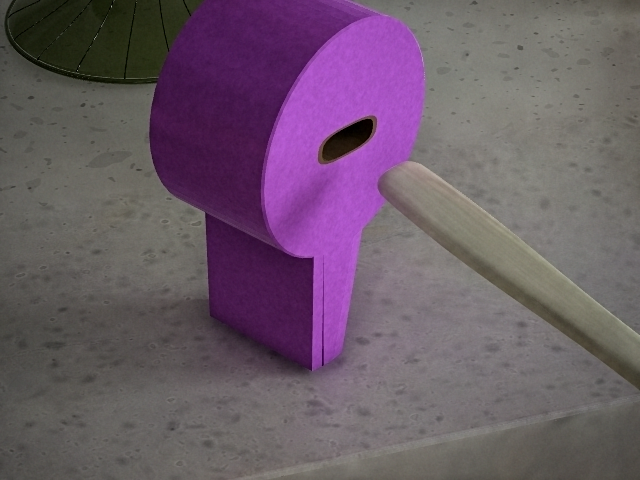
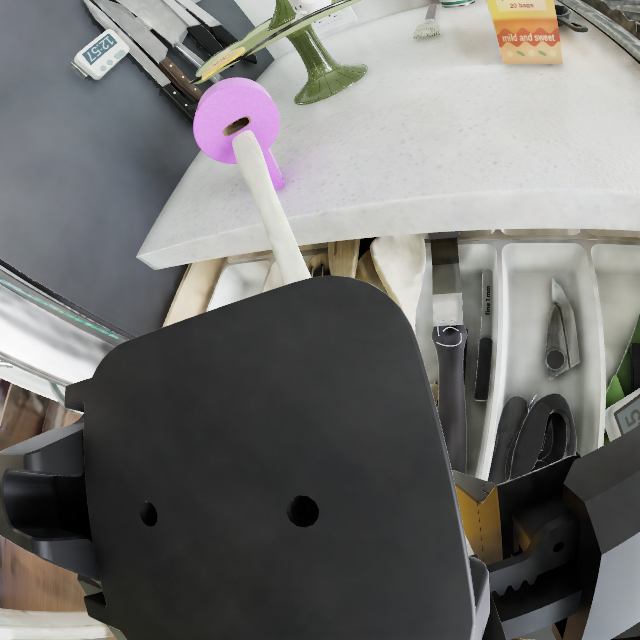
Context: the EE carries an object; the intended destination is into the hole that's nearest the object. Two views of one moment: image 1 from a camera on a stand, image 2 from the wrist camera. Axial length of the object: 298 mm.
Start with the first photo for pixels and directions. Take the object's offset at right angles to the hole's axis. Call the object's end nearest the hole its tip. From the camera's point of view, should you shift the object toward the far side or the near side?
The near side

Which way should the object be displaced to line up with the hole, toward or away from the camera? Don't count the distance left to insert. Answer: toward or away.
toward

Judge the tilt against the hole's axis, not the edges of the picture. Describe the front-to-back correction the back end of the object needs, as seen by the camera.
Leaning toward the camera

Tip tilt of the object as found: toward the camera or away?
As found, the tip is tilted 8° toward the camera.

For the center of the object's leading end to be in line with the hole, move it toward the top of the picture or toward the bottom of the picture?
Up

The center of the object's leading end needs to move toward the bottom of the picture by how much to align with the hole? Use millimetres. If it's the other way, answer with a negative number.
-3.1

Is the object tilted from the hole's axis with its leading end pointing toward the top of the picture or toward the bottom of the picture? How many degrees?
13 degrees up
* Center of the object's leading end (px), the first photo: [390, 171]
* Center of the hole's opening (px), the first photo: [347, 139]
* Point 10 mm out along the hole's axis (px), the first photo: [375, 152]
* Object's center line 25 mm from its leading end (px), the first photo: [457, 223]
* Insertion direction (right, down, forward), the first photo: [-0.77, -0.38, 0.52]
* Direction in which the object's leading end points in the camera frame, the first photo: [-0.72, -0.59, 0.37]
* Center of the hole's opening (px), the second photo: [236, 126]
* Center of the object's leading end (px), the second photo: [241, 134]
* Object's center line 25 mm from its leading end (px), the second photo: [247, 151]
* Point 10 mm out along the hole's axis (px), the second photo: [237, 129]
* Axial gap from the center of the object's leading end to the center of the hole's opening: 15.1 mm
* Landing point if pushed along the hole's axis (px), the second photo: [240, 129]
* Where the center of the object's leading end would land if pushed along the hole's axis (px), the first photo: [348, 151]

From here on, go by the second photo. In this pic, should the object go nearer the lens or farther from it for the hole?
Nearer

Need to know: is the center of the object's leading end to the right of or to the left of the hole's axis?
Right

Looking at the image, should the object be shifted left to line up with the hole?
Yes
